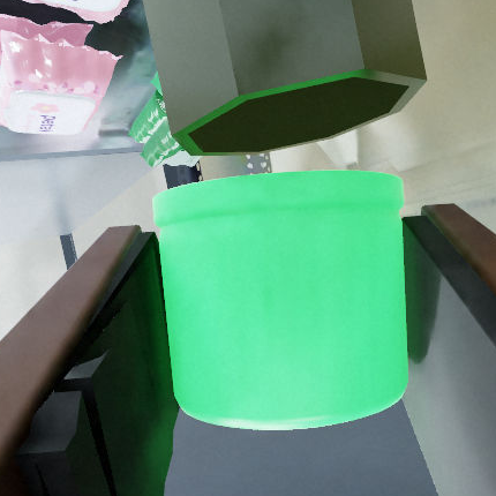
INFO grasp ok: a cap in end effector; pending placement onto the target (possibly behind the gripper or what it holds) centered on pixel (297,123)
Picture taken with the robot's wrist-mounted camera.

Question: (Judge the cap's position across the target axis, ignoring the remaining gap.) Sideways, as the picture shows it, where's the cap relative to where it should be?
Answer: Too far left
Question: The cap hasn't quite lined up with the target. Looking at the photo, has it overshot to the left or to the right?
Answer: It has overshot to the left.
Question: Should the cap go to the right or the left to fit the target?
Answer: It should go to the right.
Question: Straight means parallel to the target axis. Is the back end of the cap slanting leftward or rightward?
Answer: It slants leftward.
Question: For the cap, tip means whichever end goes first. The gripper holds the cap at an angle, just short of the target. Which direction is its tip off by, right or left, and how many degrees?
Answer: Right, 8 degrees
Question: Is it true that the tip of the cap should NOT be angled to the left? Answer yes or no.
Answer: no
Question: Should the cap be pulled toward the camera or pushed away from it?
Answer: pulled
